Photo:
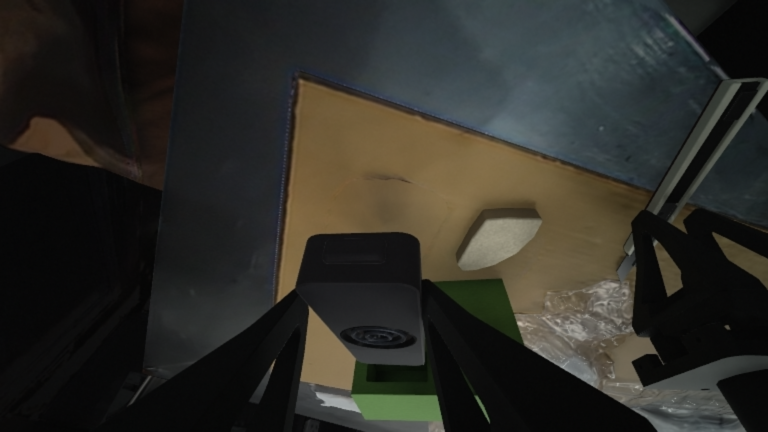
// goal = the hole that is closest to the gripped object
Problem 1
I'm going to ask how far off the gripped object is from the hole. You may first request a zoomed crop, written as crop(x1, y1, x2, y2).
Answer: crop(230, 122, 540, 432)
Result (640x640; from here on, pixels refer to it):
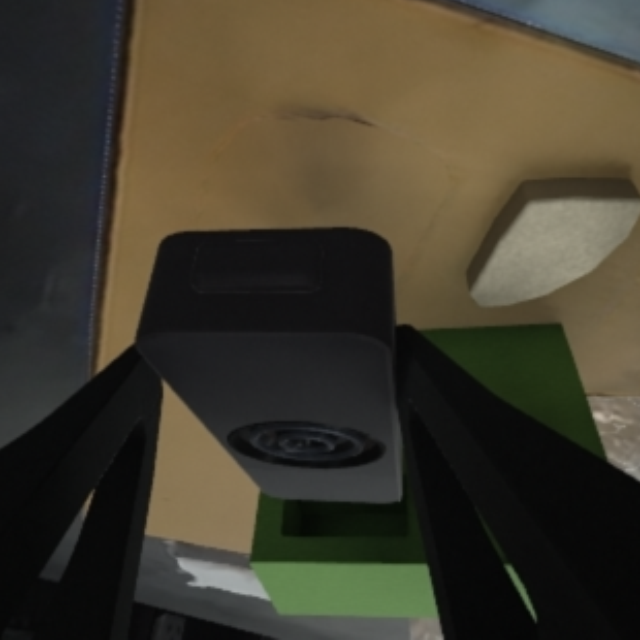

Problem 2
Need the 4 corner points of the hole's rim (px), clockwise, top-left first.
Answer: (286, 475), (406, 474), (409, 537), (279, 536)

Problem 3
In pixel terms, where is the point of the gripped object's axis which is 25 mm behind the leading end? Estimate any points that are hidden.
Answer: (326, 448)

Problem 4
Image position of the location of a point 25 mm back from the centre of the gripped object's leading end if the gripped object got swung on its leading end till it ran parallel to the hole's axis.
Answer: (324, 429)

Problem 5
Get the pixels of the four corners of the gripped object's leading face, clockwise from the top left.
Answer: (283, 436), (391, 439), (392, 504), (277, 499)

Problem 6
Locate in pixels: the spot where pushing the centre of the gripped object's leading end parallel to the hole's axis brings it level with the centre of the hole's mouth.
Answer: (346, 508)

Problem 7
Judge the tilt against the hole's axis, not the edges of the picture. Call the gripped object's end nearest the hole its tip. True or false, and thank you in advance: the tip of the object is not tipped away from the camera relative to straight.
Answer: False

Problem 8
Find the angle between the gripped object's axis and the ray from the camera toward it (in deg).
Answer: 14

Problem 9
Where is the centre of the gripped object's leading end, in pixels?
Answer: (335, 468)

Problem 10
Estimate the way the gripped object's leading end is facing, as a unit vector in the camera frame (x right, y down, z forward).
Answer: [0.13, 0.61, 0.78]

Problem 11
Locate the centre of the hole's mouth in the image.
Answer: (344, 504)

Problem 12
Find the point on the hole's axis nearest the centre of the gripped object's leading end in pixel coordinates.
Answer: (333, 464)

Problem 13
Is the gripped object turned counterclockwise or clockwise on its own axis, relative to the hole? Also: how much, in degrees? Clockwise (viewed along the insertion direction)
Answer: 2° clockwise
